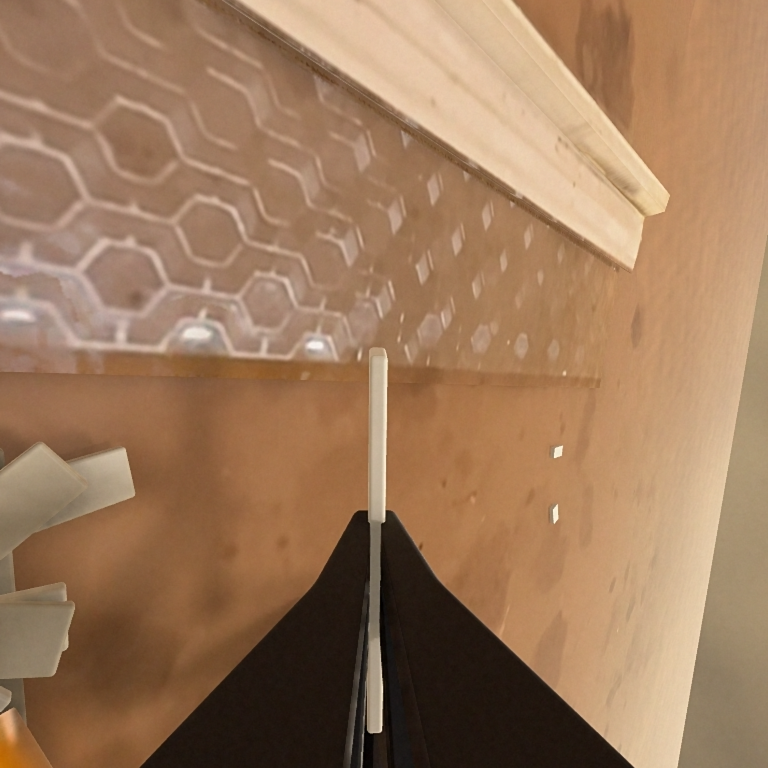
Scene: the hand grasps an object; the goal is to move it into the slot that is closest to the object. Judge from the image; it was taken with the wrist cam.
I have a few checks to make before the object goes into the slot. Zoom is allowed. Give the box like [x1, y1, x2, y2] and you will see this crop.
[200, 458, 510, 768]
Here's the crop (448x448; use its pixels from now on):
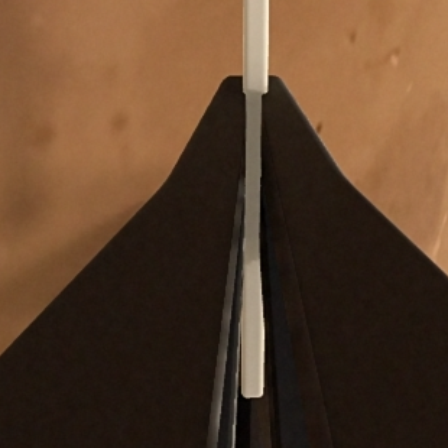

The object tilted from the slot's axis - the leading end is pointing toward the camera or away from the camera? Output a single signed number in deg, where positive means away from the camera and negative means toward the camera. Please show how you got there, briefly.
If it were straight, the object would be seen about 46° from end-on
It's seen about 44° from end-on
Its rear end leans 46 - 44 = 2° toward the camera, so its leading end points away from the camera
Final answer: 2

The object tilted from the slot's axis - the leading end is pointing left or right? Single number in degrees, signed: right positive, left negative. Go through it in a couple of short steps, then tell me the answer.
Leading end at x=251, y=368
50 mm back along its center line: x=254, y=87
If it were straight, that would be at x=257, y=79
The difference has a component of 2.9 px left
At about 6.7 px/mm, that's 2.9 / 6.7 = 0.4 mm
Its rear end leans asin(0.4 / 50) = 0° that way
Final answer: 0

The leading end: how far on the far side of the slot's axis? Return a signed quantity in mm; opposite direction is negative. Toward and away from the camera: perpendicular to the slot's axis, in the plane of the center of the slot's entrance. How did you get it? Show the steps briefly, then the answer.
Leading end at x=251, y=368, slot at x=241, y=423
Gap along the axis ≈ 7.6 mm
Pushed straight in, it lands at x=250, y=408
Its miss has a component of 15.8 px away from the camera
Scale that way ≈ 5.47 px/mm
Offset = 15.8 / 5.47 = 2.9 mm
Final answer: 2.9

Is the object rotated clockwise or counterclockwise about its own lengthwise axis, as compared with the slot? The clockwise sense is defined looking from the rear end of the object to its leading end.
clockwise

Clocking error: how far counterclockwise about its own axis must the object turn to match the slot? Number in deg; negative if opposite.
10
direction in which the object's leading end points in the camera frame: [-0.01, 0.98, 0.22]
